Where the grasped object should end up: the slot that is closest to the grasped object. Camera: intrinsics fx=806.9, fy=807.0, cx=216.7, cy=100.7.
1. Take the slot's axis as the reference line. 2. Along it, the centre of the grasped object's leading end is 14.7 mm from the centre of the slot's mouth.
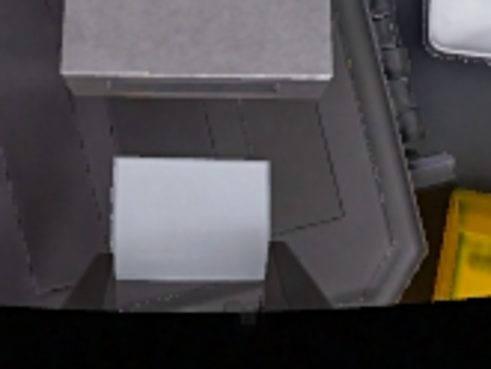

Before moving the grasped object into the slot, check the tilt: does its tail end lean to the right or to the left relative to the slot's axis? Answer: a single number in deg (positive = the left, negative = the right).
-1
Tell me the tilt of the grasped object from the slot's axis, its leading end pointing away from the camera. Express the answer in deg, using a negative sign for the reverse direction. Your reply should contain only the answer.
0
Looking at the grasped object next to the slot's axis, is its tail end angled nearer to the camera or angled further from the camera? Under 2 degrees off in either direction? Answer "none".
none
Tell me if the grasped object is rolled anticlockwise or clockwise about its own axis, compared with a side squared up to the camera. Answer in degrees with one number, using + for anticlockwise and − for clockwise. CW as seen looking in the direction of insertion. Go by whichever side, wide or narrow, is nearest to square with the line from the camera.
-7
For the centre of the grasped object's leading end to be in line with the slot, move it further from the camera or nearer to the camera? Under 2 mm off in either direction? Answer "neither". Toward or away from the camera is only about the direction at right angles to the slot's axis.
Further
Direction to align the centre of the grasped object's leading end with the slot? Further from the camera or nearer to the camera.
Further
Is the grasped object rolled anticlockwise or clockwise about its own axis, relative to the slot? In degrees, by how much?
Clockwise, 8 degrees
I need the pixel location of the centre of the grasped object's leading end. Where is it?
(191, 160)
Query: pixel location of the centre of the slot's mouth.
(193, 87)
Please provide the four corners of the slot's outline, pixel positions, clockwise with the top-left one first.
(106, 81), (279, 83), (275, 93), (110, 91)
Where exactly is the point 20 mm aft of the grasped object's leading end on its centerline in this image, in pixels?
(191, 275)
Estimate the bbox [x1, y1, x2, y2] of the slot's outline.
[106, 81, 279, 93]
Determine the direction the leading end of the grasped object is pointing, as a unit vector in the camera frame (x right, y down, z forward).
[0.00, -0.96, 0.26]
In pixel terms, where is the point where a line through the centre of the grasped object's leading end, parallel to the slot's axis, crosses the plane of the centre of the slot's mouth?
(193, 80)
